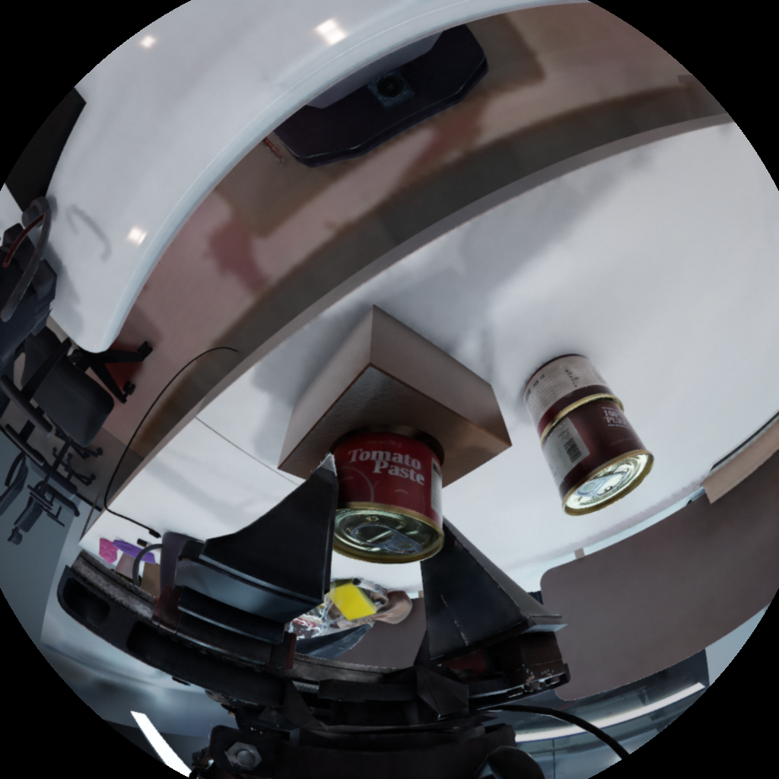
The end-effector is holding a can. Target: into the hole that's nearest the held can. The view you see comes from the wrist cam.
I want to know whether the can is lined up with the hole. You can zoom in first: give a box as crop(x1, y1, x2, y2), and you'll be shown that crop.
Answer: crop(270, 350, 510, 590)
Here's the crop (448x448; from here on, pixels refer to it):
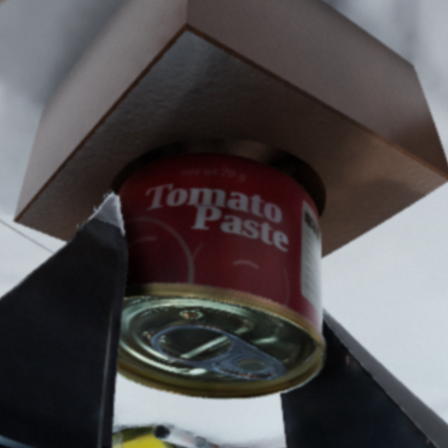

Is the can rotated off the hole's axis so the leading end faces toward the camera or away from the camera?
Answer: away

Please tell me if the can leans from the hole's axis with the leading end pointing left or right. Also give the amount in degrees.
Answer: right, 6°

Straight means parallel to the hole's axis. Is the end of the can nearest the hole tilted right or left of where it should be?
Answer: right

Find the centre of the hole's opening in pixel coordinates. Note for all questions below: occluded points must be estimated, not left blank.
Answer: (217, 208)

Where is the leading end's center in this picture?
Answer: (216, 220)

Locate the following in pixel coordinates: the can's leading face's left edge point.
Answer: (117, 211)

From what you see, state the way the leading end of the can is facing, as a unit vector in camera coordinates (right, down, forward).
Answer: [0.09, -0.60, 0.79]

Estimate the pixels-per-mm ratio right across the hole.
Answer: 3.9

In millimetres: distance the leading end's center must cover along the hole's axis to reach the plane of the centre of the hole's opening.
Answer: 4.0 mm

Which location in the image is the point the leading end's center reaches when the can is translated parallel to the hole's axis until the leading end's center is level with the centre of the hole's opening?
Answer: (216, 207)

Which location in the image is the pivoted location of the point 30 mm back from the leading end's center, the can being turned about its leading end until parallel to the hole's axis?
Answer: (217, 329)

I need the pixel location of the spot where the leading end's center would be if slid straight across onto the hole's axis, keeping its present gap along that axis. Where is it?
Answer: (217, 221)
